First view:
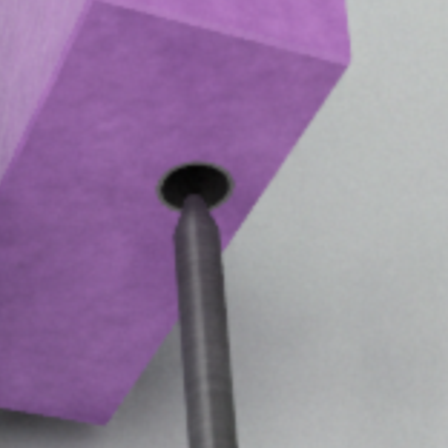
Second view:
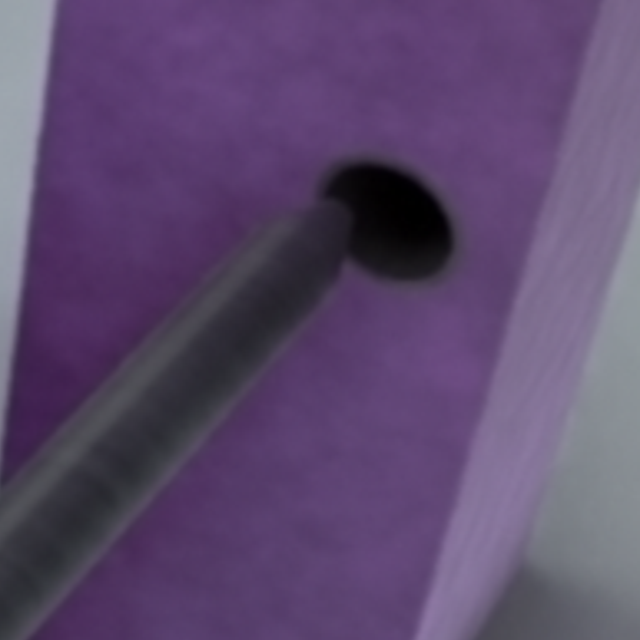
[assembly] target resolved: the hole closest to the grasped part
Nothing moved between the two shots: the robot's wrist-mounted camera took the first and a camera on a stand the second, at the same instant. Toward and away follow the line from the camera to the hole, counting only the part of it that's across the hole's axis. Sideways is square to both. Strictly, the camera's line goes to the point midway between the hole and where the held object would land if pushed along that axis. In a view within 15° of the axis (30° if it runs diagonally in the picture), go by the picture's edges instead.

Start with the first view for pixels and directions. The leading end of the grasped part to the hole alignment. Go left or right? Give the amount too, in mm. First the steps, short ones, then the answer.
Leading end at (193, 197), hole at (195, 188)
Gap along the axis ≈ 3.7 mm
Pushed straight in, it lands at (191, 169)
Its miss has a component of 2.1 px left
Scale that way ≈ 9.24 px/mm
Offset = 2.1 / 9.24 = 0.2 mm
Final answer: 0.2 mm right

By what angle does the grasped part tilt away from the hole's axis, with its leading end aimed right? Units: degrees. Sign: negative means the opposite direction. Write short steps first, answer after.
Leading end at (193, 197)
20 mm back along its center line: (205, 351)
If it were straight, that would be at (204, 358)
The difference has a component of 1.2 px right
At about 9.67 px/mm, that's 1.2 / 9.67 = 0.1 mm
Its tail end leans asin(0.1 / 20) = 0° that way
Final answer: 0

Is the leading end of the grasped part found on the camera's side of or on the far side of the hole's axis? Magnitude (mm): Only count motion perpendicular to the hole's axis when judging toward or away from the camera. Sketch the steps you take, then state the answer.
The first view: leading end at (193, 197), hole at (195, 188)
The second view: leading end at (339, 211), hole at (388, 223)
Let g be the gap along the axis, d the offset away from the first view's camera, and s the offset to the right in the first view
s ≈ -0.2 mm
In the first view it looks 1.0 mm out along the axis: 0.78 g + 0.63 d = 1.0
In the second view it looks -2.3 mm across the axis (right is positive): 0.7 d + 0.72 s = -2.3
Solving: g = 3.8 mm, d = -3.1 mm
Final answer: 3.1 mm to the camera's side

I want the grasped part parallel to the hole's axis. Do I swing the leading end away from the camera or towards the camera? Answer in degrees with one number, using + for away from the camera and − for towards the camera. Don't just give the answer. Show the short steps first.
If it were straight, the grasped part would be seen about 52° from end-on
It's seen about 48° from end-on
Its tail end leans 52 - 48 = 4° towards the camera, so its leading end points away from the camera
Final answer: -4
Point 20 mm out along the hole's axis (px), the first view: (206, 344)
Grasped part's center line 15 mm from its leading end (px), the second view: (196, 365)
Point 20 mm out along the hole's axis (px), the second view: (208, 448)
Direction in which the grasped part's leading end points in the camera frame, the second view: [0.29, -0.57, 0.77]
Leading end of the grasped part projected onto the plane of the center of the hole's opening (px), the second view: (370, 174)

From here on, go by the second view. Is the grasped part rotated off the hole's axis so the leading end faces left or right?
Right

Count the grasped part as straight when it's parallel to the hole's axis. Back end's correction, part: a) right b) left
a
